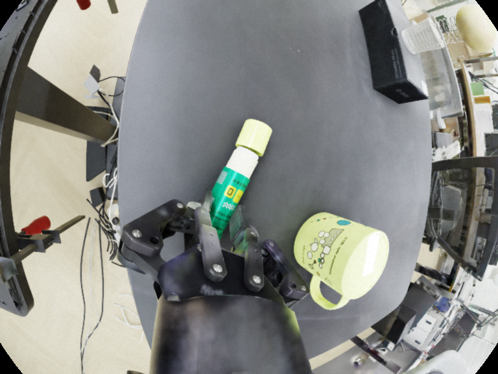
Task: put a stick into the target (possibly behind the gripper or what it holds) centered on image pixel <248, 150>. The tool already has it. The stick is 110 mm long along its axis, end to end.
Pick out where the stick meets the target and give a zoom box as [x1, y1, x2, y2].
[160, 140, 300, 280]
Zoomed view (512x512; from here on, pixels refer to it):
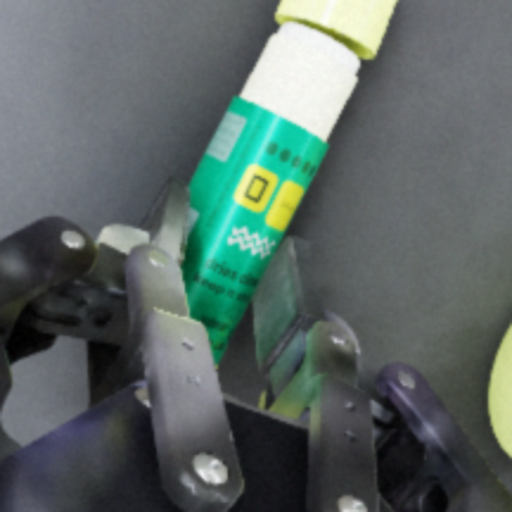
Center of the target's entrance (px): (324, 37)
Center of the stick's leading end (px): (322, 43)
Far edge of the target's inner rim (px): (321, 45)
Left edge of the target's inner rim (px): (279, 19)
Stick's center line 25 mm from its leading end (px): (281, 121)
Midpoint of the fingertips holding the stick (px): (221, 239)
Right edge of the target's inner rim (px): (369, 55)
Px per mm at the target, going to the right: 3.5
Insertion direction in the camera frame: [0.37, -0.93, 0.02]
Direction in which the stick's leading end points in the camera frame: [0.45, -0.89, 0.06]
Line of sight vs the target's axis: 79 deg
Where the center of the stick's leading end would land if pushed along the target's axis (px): (324, 36)

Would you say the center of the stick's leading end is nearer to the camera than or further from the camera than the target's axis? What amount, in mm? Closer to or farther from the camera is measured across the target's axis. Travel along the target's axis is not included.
Unclear from this view: somewhere between 3.0 mm nearer and 12.0 mm further. A closer look or another angle would help.

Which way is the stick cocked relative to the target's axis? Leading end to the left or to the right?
Right

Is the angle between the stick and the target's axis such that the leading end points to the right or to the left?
Right

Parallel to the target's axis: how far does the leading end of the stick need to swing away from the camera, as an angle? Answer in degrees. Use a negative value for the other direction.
-2
